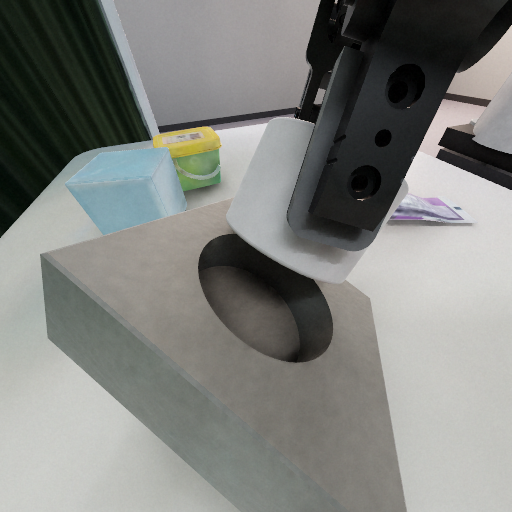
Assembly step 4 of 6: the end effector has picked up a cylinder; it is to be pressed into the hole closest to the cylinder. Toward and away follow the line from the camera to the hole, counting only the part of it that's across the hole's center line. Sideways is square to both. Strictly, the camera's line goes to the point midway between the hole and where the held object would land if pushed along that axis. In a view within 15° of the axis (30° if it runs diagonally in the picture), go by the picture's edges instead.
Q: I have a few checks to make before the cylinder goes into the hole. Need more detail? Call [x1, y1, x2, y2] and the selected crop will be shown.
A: [120, 130, 380, 390]
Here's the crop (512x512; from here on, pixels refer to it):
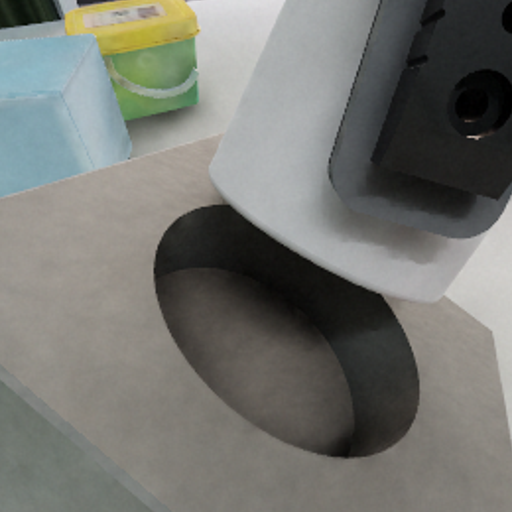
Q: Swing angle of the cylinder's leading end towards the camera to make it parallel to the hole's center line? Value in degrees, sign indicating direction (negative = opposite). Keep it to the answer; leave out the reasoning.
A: -13
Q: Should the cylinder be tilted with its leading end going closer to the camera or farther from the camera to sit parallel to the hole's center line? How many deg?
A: farther, 13 degrees
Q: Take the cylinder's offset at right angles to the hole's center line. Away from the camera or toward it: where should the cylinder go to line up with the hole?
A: Toward it
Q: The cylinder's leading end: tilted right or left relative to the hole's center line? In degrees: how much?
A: right, 8 degrees
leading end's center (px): [322, 229]
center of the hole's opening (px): [298, 303]
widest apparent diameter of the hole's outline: 314 px
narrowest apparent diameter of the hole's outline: 189 px
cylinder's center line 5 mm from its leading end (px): [334, 208]
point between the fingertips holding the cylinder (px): [366, 162]
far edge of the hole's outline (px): [337, 250]
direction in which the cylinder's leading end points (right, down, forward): [-0.45, 0.84, 0.30]
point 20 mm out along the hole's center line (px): [360, 231]
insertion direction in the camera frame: [-0.49, 0.69, 0.53]
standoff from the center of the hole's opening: 9.9 mm
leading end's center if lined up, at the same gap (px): [327, 270]
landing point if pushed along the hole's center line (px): [298, 260]
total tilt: 16 degrees
